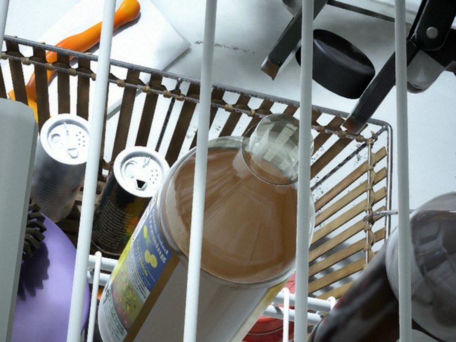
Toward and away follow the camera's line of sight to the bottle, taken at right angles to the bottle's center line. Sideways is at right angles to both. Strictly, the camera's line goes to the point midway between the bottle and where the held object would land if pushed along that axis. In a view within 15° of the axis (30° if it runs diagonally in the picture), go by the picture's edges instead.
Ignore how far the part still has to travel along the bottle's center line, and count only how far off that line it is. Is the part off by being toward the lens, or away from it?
Away from the lens, 13.3 mm.
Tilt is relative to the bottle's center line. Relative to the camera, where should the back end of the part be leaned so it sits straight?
Toward the camera
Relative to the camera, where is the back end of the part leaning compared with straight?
Away from the camera
